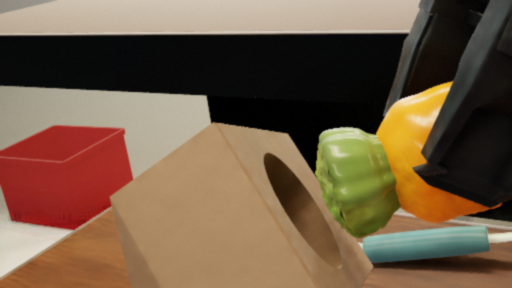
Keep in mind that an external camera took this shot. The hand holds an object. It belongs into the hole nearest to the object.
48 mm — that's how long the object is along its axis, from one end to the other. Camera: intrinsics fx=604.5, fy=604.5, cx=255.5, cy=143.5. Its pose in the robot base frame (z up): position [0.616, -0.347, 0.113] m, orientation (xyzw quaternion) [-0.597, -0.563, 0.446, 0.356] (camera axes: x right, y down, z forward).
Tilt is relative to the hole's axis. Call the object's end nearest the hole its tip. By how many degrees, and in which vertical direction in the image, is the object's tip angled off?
18° up

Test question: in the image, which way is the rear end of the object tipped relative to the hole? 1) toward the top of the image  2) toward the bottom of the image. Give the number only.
2

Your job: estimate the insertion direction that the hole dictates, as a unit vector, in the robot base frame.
[0.01, -0.87, -0.49]

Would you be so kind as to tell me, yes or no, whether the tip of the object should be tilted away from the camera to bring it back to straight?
Yes

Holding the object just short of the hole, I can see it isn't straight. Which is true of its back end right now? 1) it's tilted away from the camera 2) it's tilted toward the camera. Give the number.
1

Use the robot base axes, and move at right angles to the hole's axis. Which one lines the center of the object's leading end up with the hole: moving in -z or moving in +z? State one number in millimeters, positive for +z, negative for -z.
0

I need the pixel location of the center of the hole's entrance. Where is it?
(303, 209)

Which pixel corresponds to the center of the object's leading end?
(319, 189)

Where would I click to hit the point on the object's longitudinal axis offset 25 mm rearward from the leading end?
(405, 165)

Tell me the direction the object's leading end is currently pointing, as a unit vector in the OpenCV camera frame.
[-0.96, 0.27, 0.11]

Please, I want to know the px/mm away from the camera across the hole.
0.8

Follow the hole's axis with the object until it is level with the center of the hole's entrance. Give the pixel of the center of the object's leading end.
(302, 200)

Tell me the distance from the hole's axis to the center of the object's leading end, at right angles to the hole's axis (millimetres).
5 mm
